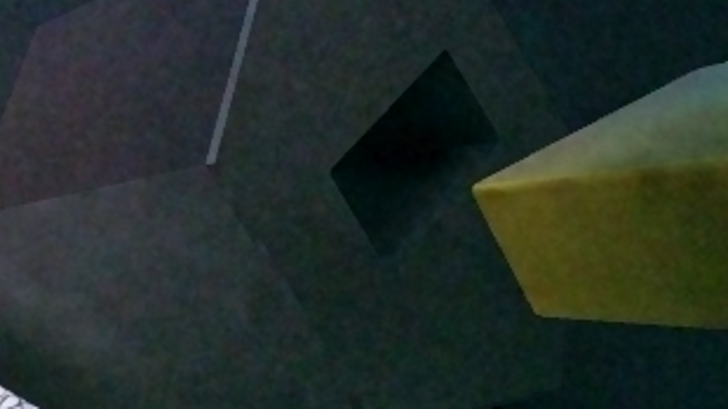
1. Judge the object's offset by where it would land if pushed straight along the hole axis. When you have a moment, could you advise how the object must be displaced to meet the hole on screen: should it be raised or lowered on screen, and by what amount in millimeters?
Raised, 5.8 mm

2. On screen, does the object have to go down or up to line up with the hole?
Up

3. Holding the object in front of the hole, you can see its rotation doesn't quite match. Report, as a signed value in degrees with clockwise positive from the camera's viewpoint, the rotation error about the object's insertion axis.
+10.8 degrees

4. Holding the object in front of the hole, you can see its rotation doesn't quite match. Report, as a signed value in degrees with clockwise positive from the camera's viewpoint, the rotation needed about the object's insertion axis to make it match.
-10.8 degrees

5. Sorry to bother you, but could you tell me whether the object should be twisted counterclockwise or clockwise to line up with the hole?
Counterclockwise

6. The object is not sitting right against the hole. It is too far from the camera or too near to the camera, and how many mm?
Too near to the camera, by 12.9 mm.

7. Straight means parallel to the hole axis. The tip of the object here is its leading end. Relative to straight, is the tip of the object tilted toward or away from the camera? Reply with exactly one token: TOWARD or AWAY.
AWAY

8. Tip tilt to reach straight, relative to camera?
21.4° toward the camera.

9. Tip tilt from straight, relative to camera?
21.4° away from the camera.
